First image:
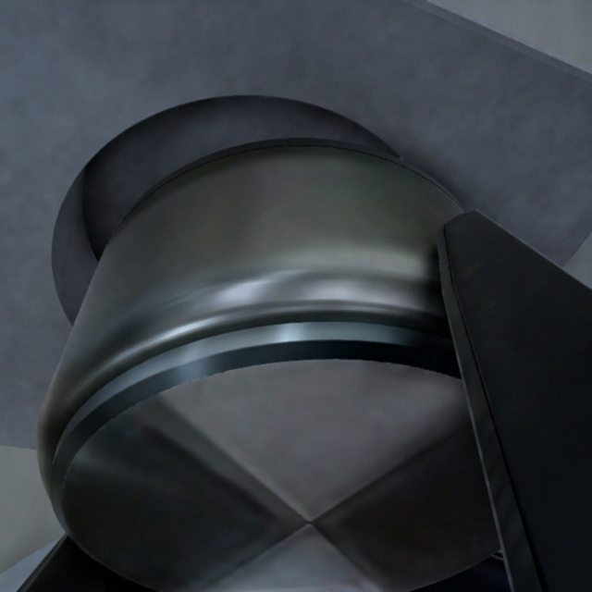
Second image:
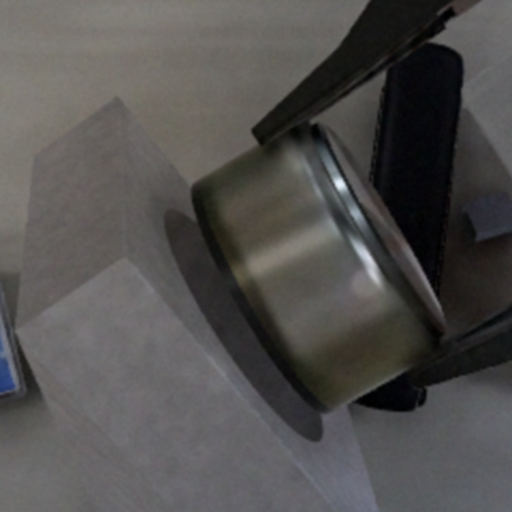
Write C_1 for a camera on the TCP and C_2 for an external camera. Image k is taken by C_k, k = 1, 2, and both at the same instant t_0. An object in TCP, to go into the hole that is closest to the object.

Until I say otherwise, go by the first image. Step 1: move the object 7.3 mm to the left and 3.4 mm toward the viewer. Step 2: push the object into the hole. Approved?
Not yet. Tilt the object's back end 2° to the right and 3° toward the viewer, pivoting on its leading end. Then make that move, and guide it straight in.
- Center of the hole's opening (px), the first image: (252, 288)
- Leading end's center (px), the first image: (295, 320)
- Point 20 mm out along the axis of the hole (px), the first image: (256, 363)
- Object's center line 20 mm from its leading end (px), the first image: (301, 408)
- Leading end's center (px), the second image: (262, 295)
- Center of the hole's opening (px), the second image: (244, 322)
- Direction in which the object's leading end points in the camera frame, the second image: [-0.84, 0.51, 0.19]
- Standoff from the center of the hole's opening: 6.4 mm
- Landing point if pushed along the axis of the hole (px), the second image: (242, 308)
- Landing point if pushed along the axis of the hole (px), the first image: (292, 299)
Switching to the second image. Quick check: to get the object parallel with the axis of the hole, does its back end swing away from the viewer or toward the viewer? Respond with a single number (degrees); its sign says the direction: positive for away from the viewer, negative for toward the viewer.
0
